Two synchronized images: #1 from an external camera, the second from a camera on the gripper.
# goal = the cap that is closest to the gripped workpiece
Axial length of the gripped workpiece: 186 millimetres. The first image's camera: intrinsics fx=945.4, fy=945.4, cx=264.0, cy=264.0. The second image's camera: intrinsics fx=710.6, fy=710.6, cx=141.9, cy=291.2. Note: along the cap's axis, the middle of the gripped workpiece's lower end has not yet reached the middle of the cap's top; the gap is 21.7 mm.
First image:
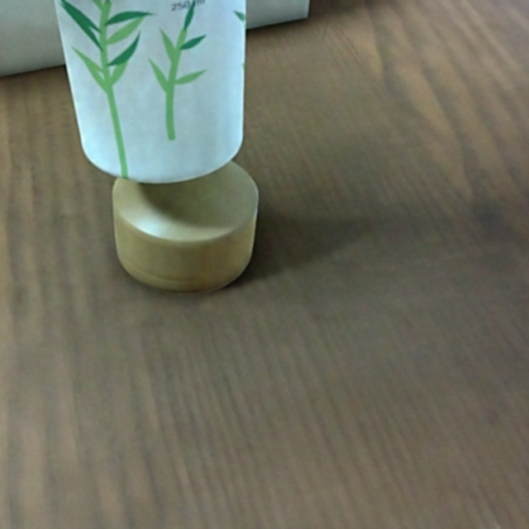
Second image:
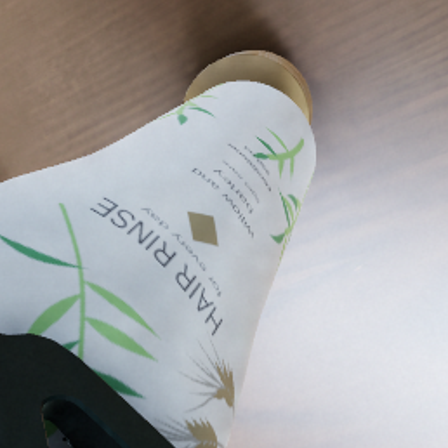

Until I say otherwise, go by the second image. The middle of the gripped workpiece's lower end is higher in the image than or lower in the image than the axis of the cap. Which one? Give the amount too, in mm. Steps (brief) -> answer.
Leading end at x=244, y=153, cap at x=243, y=122
Gap along the axis ≈ 21.7 mm
Pushed straight on, it lands at x=253, y=140
Its miss has a component of 17.5 px down in the image
Scale that way ≈ 2.75 px/mm
Offset = 17.5 / 2.75 = 6.4 mm
Answer: Lower, 6.4 mm
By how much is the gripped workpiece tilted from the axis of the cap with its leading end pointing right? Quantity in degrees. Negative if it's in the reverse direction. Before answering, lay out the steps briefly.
Leading end at x=244, y=153
50 mm back along its center line: x=203, y=204
If it were straight, that would be at x=216, y=191
The difference has a component of 12.3 px left
At about 3.52 px/mm, that's 12.3 / 3.52 = 3.5 mm
Its tail end leans asin(3.5 / 50) = 4° that way, so its leading end points right
Answer: 4
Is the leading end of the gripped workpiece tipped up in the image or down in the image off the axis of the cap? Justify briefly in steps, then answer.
Leading end at x=244, y=153
50 mm back along its center line: x=203, y=204
If it were straight, that would be at x=216, y=191
The difference has a component of 14.5 px down in the image
At about 3.46 px/mm, that's 14.5 / 3.46 = 4.2 mm
Its tail end leans asin(4.2 / 50) = 5° that way, so its leading end points up in the image
Answer: Up
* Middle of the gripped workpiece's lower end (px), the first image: x=163, y=141
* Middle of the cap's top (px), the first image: x=185, y=191
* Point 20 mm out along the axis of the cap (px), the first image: x=186, y=142
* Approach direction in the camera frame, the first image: [-0.07, 0.72, 0.69]
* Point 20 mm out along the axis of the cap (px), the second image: x=233, y=132
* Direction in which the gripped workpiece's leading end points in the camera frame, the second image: [0.35, -0.45, 0.82]
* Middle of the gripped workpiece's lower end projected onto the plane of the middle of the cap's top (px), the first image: x=163, y=195
